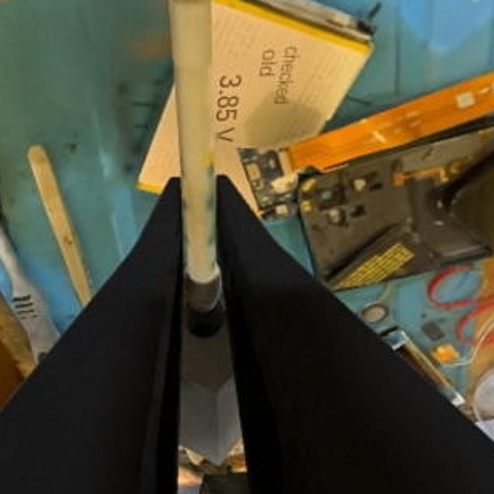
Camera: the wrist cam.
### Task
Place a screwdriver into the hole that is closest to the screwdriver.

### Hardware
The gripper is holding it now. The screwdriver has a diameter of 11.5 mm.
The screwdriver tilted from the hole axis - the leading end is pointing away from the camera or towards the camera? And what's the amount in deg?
away, 4.0°
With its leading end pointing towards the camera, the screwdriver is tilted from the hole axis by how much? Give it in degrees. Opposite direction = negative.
-4.0
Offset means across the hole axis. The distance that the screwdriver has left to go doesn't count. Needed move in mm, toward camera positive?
-11 mm
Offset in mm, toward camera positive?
11 mm
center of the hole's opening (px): (203, 314)
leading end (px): (202, 295)
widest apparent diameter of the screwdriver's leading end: 33 px
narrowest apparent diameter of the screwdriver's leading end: 31 px
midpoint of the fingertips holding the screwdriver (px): (198, 192)
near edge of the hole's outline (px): (204, 337)
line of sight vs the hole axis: 31.7°
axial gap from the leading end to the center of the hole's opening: 26 mm
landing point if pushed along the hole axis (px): (205, 347)
